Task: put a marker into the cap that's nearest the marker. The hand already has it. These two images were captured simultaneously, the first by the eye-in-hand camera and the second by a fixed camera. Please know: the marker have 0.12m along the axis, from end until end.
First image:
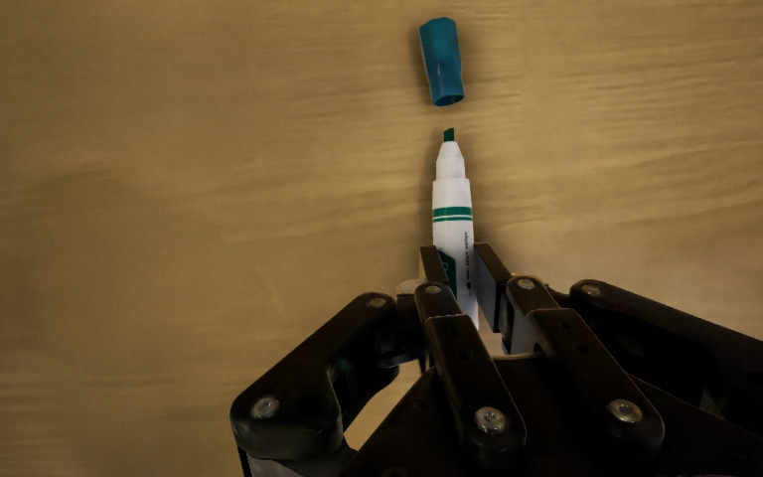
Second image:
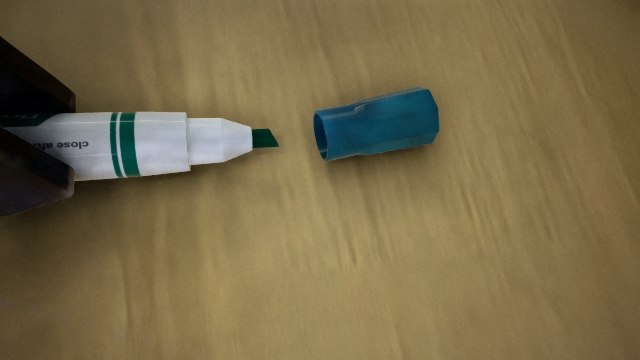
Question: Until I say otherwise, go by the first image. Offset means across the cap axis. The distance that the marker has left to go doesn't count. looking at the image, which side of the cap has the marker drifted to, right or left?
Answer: left

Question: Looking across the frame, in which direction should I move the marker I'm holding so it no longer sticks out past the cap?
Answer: To the right.

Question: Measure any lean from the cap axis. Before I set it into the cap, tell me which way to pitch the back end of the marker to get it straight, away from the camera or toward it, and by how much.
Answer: Away from the camera by 4.9°

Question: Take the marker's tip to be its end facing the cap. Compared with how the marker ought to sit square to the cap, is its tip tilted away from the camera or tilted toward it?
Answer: Away from the camera

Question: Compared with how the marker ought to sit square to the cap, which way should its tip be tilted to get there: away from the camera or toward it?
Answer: Toward it

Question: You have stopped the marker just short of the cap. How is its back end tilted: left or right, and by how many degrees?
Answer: Left, 7.1°
